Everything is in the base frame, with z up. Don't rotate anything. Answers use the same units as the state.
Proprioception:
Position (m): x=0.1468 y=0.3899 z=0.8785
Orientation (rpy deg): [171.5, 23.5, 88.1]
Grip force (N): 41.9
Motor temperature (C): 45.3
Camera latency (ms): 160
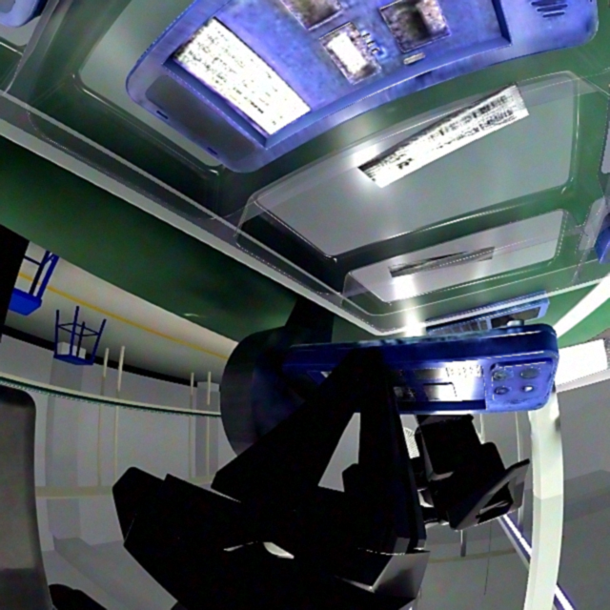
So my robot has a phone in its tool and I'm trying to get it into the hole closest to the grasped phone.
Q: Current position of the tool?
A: x=0.1468 y=0.3899 z=0.8785
